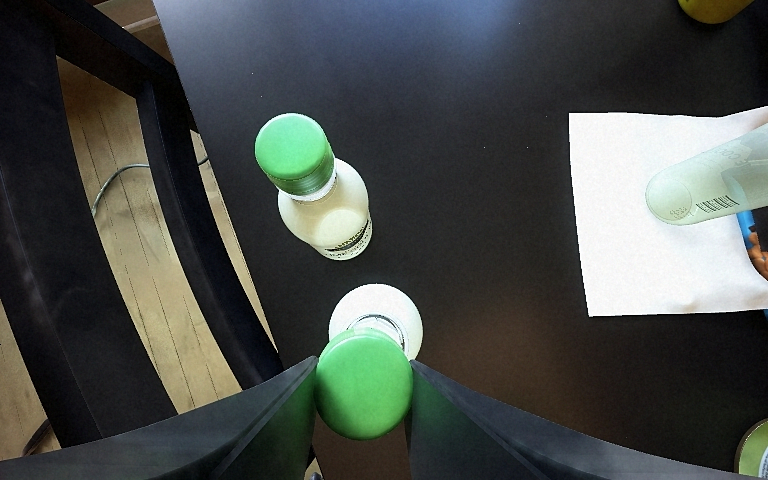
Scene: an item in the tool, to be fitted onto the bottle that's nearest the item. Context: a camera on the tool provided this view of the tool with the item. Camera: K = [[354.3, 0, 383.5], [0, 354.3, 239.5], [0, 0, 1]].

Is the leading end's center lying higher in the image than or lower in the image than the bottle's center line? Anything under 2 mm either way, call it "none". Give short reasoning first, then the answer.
Leading end at (362, 372), bottle at (372, 352)
Gap along the axis ≈ 11.1 mm
Pushed straight on, it lands at (364, 364)
Its miss has a component of 12.0 px down in the image
Scale that way ≈ 3.26 px/mm
Offset = 12.0 / 3.26 = 3.7 mm
=> Lower

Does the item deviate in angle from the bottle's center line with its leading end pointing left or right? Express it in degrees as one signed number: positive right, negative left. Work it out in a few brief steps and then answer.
Leading end at (362, 372)
10 mm back along its center line: (363, 380)
If it were straight, that would be at (360, 380)
The difference has a component of 3.2 px right
At about 3.86 px/mm, that's 3.2 / 3.86 = 0.8 mm
Its back end leans asin(0.8 / 10) = 5° that way, so its leading end points left
=> -5

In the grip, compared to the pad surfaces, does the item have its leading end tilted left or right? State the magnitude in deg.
0°

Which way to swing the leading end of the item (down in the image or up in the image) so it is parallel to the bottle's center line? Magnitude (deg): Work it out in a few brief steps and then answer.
Leading end at (362, 372)
10 mm back along its center line: (363, 380)
If it were straight, that would be at (360, 380)
The difference has a component of 0.3 px down in the image
At about 4.05 px/mm, that's 0.3 / 4.05 = 0.1 mm
Its back end leans asin(0.1 / 10) = 1° that way, so its leading end points up in the image
=> Down, 1°

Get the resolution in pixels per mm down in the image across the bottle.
3.2

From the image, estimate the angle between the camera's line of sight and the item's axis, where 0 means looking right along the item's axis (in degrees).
12°
